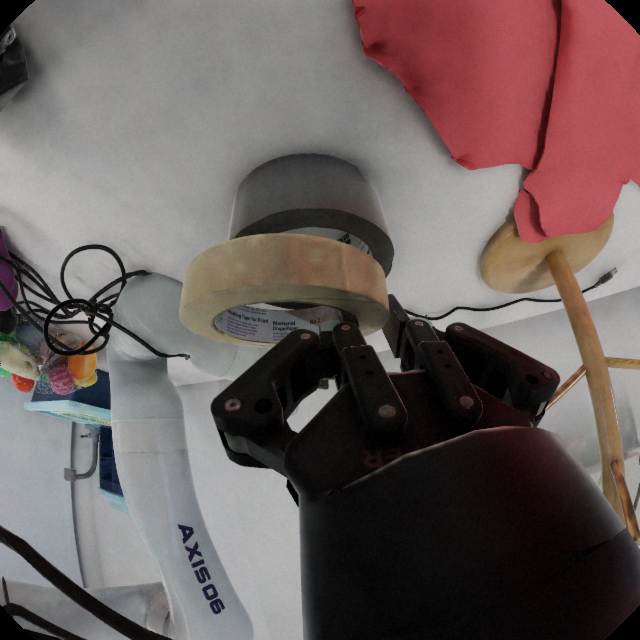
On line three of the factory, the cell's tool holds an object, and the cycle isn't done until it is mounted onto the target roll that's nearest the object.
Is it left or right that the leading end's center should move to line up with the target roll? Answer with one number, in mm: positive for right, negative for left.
15
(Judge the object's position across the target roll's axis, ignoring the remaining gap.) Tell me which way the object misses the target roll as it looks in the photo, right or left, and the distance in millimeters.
Left, 15 millimeters
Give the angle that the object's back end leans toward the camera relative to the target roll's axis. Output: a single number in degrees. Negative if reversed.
-8
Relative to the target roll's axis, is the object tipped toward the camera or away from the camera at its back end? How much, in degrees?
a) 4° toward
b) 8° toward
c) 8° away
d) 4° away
c
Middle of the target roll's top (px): (309, 271)
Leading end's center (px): (284, 287)
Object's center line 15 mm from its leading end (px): (284, 311)
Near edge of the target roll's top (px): (312, 207)
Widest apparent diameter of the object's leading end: 200 px
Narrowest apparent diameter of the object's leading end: 86 px
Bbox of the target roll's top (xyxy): [223, 209, 394, 310]
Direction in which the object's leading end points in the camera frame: [-0.04, -0.96, 0.29]
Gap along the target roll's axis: 10 mm
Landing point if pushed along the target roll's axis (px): (284, 273)
